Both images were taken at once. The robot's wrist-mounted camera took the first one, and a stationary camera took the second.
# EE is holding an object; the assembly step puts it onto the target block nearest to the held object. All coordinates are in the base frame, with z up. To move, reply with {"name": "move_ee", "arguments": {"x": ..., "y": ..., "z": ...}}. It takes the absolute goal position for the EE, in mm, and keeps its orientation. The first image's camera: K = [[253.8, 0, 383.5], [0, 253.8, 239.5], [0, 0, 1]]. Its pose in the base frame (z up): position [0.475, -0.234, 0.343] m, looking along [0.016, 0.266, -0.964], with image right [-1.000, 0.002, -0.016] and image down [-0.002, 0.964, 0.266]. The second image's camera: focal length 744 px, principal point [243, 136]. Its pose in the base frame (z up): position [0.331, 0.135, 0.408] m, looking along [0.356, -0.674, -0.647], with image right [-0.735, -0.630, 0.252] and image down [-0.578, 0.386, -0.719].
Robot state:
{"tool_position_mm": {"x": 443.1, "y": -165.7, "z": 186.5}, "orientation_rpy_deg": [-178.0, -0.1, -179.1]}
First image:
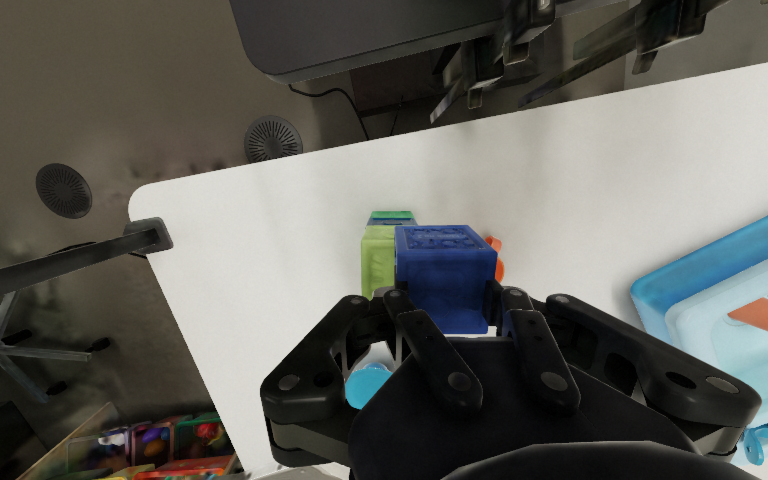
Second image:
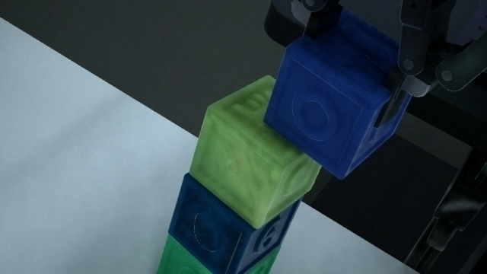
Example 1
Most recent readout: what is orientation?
[-178.0, -0.1, -179.1]

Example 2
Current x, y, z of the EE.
{"x": 443.1, "y": -165.7, "z": 186.5}
